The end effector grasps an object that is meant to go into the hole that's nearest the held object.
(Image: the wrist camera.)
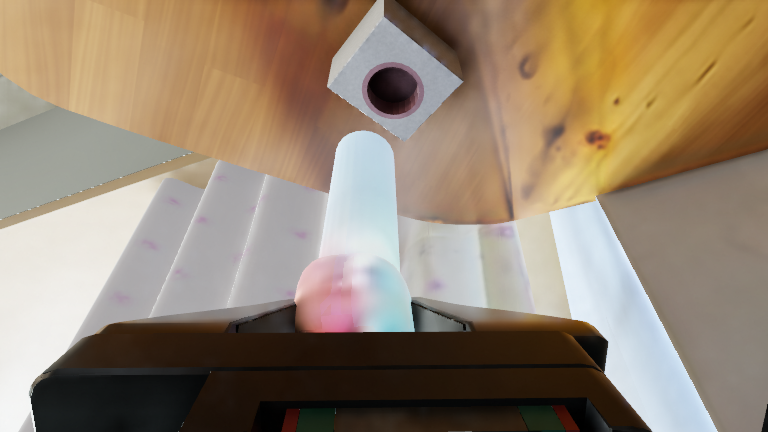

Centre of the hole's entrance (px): [393, 91]
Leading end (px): [365, 156]
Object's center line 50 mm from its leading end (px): [360, 224]
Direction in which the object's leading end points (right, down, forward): [0.00, -0.55, 0.83]
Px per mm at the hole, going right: 2.0
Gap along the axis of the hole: 0.053 m
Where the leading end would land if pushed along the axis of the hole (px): [368, 97]
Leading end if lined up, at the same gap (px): [394, 149]
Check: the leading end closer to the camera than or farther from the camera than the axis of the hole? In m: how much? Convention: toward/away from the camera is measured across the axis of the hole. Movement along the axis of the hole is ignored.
Farther, 0.003 m
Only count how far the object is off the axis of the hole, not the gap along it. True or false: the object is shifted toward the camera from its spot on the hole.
False
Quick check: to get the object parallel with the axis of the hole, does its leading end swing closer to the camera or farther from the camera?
Closer
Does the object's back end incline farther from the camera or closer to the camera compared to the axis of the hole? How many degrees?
Closer, 6°
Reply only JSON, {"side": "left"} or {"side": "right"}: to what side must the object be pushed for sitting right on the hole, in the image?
{"side": "right"}
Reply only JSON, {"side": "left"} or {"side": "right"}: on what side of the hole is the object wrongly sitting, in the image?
{"side": "left"}
